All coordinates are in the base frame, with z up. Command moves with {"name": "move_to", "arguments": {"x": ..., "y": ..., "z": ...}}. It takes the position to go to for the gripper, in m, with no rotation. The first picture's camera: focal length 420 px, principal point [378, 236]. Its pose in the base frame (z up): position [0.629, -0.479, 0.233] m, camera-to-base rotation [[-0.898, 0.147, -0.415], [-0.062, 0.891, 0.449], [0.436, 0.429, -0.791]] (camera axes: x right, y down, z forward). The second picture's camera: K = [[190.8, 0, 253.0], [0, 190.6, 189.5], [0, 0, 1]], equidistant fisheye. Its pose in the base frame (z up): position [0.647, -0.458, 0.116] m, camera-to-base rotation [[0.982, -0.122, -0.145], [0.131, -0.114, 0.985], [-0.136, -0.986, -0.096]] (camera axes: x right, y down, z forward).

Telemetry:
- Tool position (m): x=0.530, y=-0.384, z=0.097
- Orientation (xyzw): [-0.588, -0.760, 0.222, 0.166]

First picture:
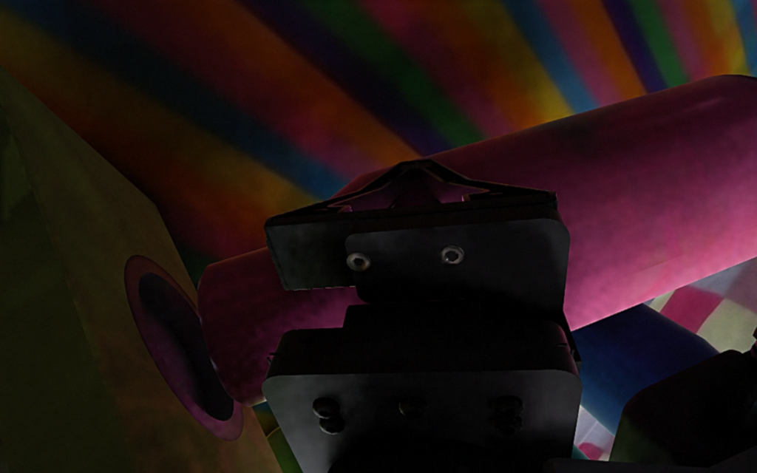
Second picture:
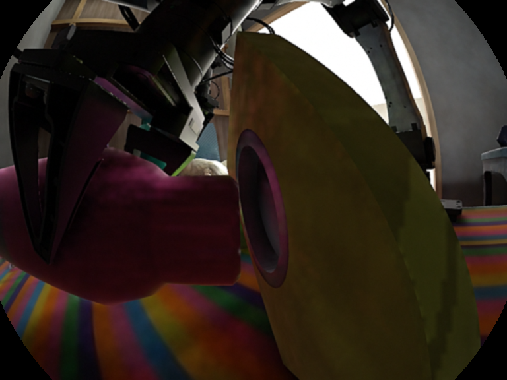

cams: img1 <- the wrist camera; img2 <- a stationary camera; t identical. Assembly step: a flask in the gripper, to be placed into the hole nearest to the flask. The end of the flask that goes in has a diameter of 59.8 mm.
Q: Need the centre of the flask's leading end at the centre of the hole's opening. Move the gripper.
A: {"name": "move_to", "arguments": {"x": 0.542, "y": -0.394, "z": 0.109}}
